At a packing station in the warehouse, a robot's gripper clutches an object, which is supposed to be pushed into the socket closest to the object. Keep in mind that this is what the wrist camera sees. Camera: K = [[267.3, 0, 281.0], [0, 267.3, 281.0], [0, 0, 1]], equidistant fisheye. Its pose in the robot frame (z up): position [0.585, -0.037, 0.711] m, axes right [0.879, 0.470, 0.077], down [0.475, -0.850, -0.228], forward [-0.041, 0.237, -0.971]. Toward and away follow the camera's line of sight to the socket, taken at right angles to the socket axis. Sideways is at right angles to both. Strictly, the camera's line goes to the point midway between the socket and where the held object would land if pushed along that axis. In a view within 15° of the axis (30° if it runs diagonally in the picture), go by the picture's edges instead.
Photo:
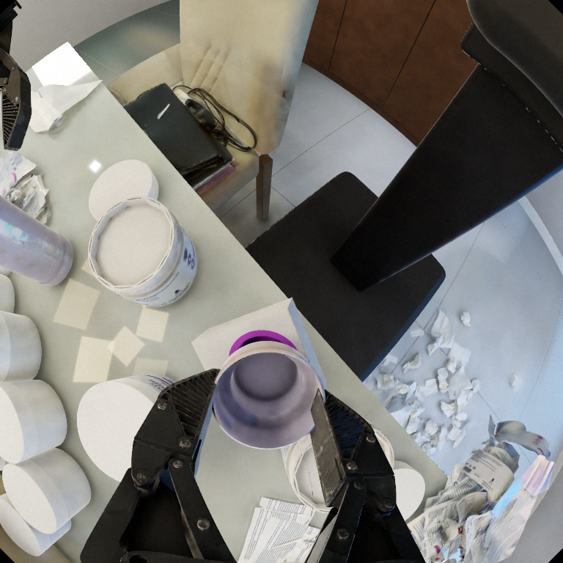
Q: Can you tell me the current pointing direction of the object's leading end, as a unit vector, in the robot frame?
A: [-0.12, 0.19, -0.97]
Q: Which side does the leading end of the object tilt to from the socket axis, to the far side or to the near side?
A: Far side
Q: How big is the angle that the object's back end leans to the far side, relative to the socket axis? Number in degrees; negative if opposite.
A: -13
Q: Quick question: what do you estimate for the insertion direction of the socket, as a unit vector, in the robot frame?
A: [0.00, 0.42, -0.91]
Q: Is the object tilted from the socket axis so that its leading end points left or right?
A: Left
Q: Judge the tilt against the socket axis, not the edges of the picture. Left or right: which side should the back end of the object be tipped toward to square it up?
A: Left
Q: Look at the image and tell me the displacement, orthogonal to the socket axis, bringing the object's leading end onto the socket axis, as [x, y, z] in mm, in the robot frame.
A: [-2.7, 1.5, 0.7]
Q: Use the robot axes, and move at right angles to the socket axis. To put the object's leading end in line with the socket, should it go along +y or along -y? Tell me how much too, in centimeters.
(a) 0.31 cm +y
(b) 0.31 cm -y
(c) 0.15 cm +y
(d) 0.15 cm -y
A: c
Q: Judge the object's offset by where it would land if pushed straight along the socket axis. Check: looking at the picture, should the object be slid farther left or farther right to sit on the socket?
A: Farther left
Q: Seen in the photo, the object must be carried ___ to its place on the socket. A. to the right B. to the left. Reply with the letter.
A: B
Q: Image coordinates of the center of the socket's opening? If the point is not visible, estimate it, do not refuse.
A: [264, 365]
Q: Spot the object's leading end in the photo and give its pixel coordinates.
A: [265, 371]
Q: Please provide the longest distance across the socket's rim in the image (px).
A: 63 px
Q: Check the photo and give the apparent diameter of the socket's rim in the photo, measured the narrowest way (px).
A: 54 px
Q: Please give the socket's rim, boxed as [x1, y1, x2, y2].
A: [234, 336, 295, 391]
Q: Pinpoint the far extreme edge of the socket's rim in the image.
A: [254, 388]
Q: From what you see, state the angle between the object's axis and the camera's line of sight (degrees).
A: 19°
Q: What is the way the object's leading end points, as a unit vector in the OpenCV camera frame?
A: [-0.09, 0.00, 1.00]
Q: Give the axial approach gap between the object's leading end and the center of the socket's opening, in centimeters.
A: 0.53 cm
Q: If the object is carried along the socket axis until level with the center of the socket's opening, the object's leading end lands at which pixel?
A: [266, 368]
